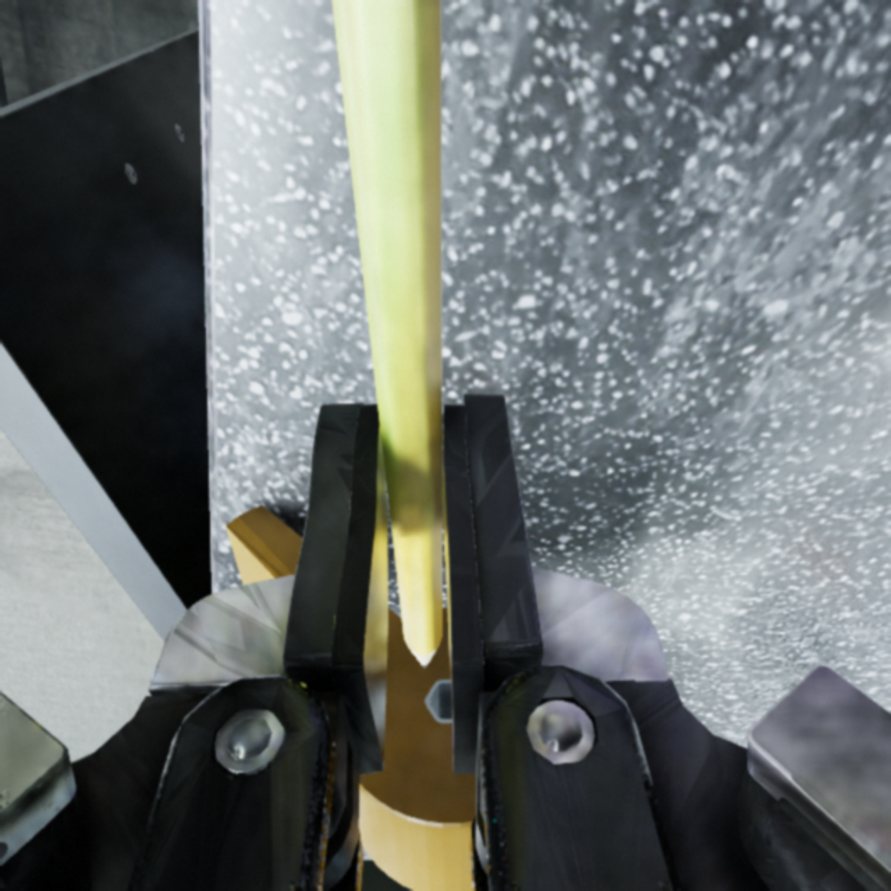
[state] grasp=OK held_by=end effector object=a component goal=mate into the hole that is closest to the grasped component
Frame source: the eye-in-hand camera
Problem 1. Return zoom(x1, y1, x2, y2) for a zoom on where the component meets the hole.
zoom(260, 530, 520, 790)
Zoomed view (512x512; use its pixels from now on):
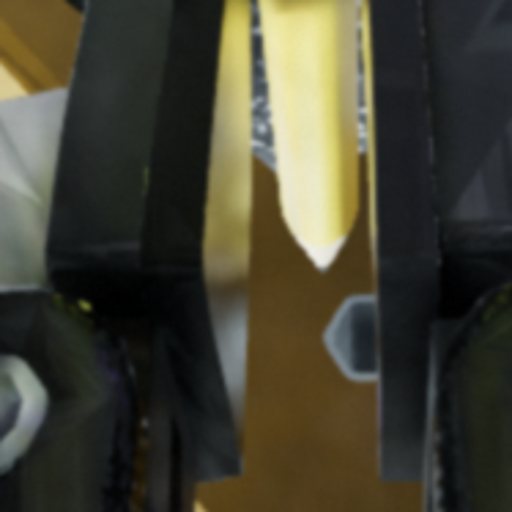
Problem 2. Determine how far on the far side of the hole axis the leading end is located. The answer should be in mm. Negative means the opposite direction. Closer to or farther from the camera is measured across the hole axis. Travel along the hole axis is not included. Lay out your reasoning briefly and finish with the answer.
Leading end at (323, 270), hole at (374, 336)
Gap along the axis ≈ 5.9 mm
Pushed straight in, it lands at (325, 302)
Its miss has a component of 36.5 px away from the camera
Scale that way ≈ 8.33 px/mm
Offset = 36.5 / 8.33 = 4.4 mm
Answer: 4.4
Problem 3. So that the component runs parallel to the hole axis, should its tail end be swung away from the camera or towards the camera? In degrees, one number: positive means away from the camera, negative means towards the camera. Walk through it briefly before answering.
Leading end at (323, 270)
30 mm back along its center line: (316, 145)
If it were straight, that would be at (312, 79)
The difference has a component of 59.9 px towards the camera
At about 8.53 px/mm, that's 59.9 / 8.53 = 7.0 mm
Its tail end leans asin(7.0 / 30) = 13° that way, so its leading end points away from the camera
Answer: 13
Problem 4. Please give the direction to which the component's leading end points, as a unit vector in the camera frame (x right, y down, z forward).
[0.00, 0.63, 0.78]
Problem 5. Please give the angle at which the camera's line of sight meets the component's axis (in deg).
21 degrees
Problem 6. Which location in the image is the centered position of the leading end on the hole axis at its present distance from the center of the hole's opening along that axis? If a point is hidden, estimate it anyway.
(374, 304)
